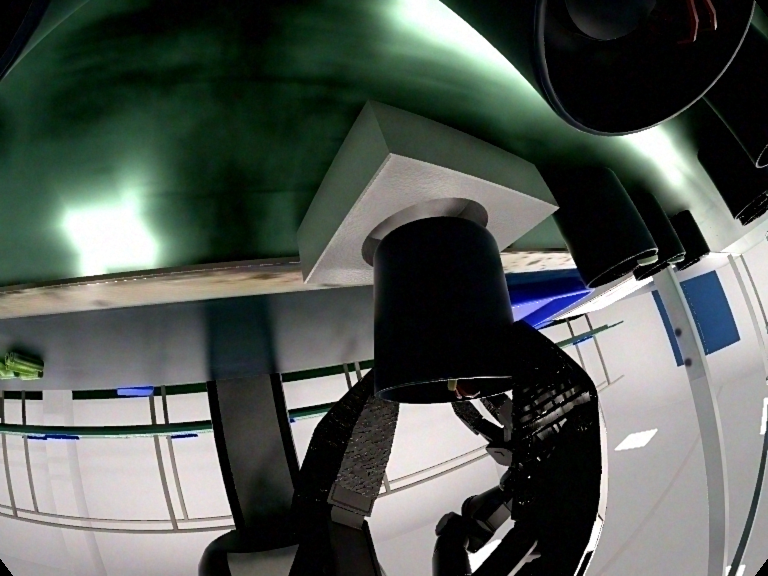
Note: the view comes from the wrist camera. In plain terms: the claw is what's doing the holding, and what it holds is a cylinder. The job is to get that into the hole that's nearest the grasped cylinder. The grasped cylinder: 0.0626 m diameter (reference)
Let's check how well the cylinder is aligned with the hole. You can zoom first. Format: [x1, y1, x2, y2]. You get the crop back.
[270, 190, 590, 510]
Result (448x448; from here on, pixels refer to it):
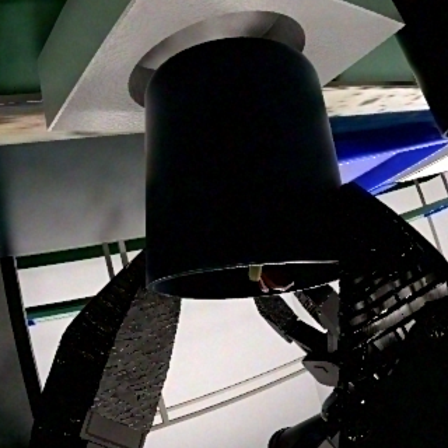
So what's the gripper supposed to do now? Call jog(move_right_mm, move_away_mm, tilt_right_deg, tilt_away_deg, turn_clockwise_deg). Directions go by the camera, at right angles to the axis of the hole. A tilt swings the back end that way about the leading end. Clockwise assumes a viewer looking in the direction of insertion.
jog(-1.8, -5.2, 10, 10, 0)
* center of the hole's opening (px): (219,69)
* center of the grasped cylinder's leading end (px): (232,90)
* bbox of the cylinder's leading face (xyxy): [146, 34, 316, 132]
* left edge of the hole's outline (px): (133,100)
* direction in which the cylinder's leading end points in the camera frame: [-0.02, -0.88, 0.47]
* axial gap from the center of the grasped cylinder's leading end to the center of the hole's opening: 7.3 mm
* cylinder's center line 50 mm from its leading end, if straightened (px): (276,224)
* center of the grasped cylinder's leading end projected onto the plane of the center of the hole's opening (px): (225,73)
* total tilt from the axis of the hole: 14 deg
